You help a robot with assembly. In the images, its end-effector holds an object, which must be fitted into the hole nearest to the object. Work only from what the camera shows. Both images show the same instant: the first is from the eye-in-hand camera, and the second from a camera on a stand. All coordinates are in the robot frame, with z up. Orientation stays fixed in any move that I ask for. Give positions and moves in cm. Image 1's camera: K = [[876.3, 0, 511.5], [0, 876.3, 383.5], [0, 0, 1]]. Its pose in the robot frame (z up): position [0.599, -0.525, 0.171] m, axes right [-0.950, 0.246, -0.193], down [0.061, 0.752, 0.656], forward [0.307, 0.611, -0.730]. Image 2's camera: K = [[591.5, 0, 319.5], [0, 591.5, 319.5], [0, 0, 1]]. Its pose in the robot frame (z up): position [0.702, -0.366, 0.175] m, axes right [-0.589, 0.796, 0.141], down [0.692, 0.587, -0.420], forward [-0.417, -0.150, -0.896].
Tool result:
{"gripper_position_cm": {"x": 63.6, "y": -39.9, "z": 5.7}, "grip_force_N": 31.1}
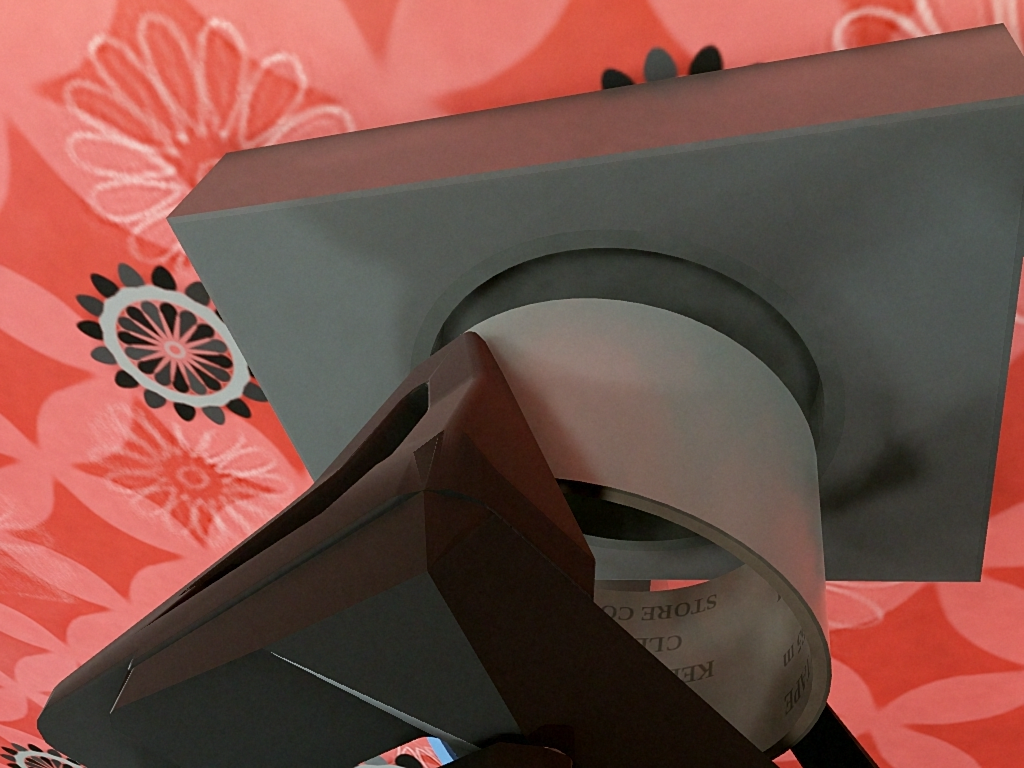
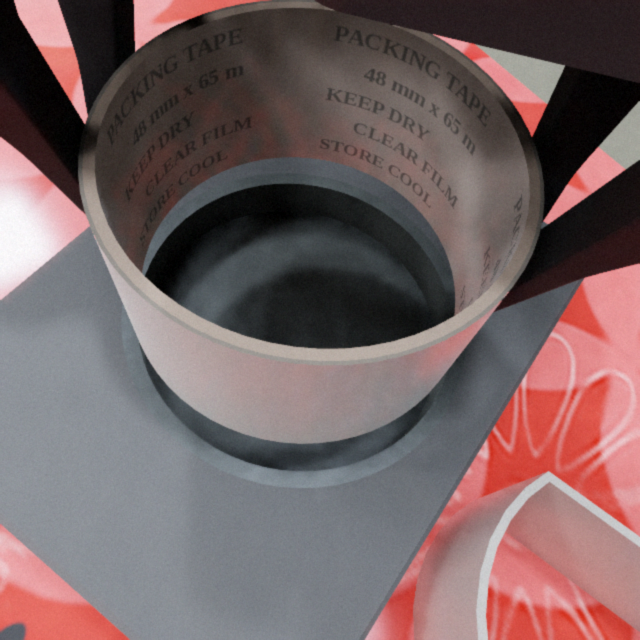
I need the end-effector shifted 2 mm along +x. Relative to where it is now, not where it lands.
{"x": 0.2, "y": 0.0, "z": 0.0}
